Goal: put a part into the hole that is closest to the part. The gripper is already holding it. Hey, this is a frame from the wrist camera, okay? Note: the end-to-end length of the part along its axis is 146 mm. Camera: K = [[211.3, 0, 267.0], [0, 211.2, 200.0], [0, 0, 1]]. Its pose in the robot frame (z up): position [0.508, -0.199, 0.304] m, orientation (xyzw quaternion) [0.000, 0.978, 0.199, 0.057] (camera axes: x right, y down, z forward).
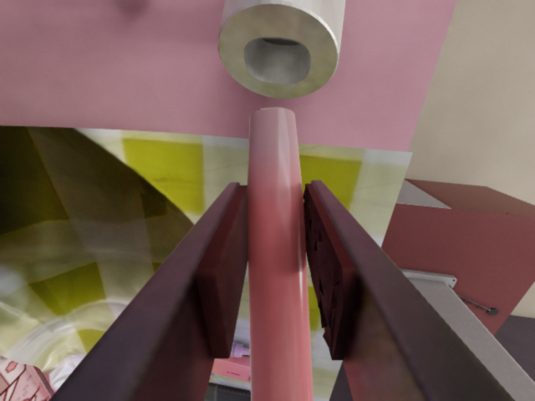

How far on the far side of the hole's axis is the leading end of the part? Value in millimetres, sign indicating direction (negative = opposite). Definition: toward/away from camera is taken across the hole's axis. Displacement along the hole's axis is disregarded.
5.9
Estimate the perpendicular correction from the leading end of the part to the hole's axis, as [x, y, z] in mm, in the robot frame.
[-0.1, -3.0, 5.1]
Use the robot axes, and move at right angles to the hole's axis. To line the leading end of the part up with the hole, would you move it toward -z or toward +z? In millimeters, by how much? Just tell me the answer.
5.1 mm +z
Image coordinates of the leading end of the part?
(272, 115)
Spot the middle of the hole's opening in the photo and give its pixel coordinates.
(277, 63)
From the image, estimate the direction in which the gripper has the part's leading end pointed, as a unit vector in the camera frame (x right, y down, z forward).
[-0.03, -0.99, 0.11]
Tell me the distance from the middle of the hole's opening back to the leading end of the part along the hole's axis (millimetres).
15.1
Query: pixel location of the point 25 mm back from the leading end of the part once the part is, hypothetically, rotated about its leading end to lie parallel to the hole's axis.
(262, 182)
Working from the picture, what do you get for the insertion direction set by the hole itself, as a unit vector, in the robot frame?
[-0.11, -0.86, -0.50]
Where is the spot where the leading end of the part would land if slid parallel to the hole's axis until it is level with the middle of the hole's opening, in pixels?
(277, 76)
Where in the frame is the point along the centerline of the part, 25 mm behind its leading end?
(274, 183)
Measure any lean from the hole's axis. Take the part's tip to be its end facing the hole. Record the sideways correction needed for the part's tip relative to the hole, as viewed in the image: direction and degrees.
Right, 10°
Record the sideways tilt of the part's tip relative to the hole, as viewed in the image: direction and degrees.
Left, 10°
